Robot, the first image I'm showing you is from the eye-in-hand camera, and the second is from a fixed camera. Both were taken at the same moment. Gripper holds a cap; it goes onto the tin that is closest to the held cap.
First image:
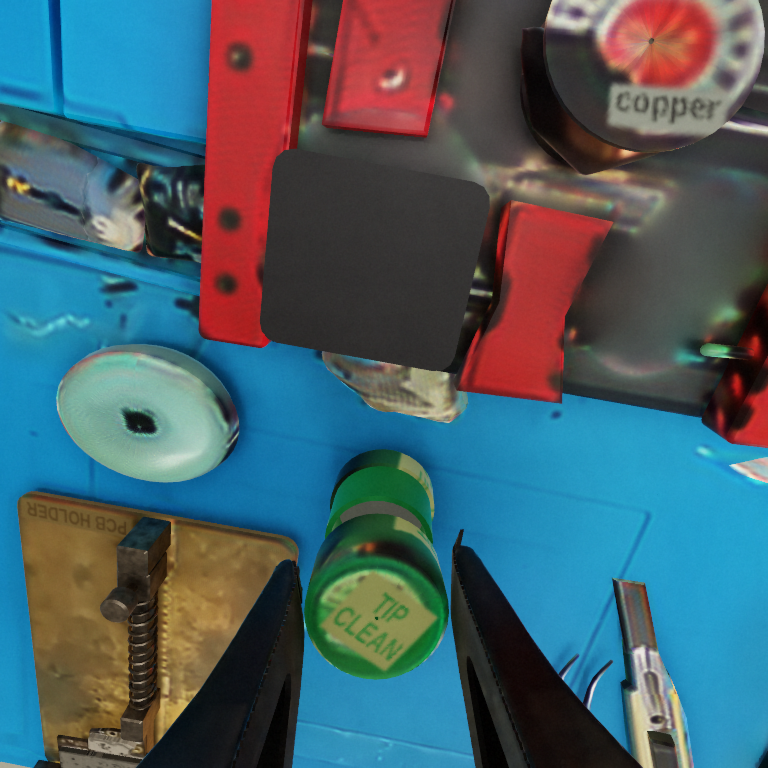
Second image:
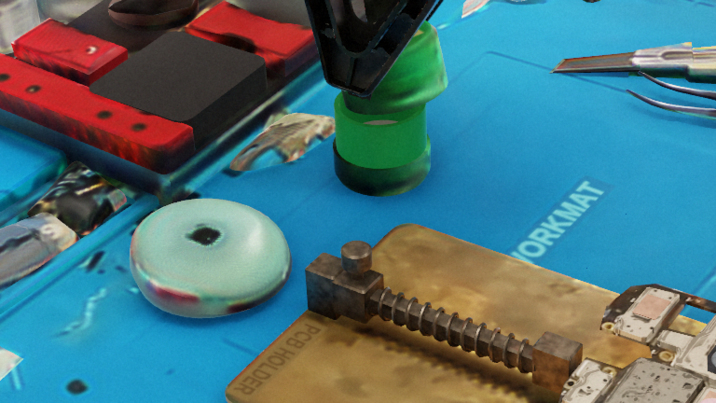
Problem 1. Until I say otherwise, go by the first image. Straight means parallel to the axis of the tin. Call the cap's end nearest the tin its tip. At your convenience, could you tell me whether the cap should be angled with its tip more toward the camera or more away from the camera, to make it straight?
Toward
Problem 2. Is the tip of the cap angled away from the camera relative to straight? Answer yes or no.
yes
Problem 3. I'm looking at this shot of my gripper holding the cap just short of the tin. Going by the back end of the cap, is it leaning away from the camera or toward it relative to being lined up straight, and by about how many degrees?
Toward the camera, 13°
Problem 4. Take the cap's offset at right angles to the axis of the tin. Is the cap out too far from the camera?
Yes
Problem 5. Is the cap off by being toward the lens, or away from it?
Away from the lens, 5.2 mm.
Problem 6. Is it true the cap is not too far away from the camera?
No
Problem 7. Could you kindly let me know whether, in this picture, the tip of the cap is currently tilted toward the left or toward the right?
The tip is tilted toward the left.
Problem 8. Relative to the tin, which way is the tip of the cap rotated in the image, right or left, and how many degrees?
Left, 3 degrees
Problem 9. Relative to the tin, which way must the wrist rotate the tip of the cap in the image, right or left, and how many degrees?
Right, 3 degrees
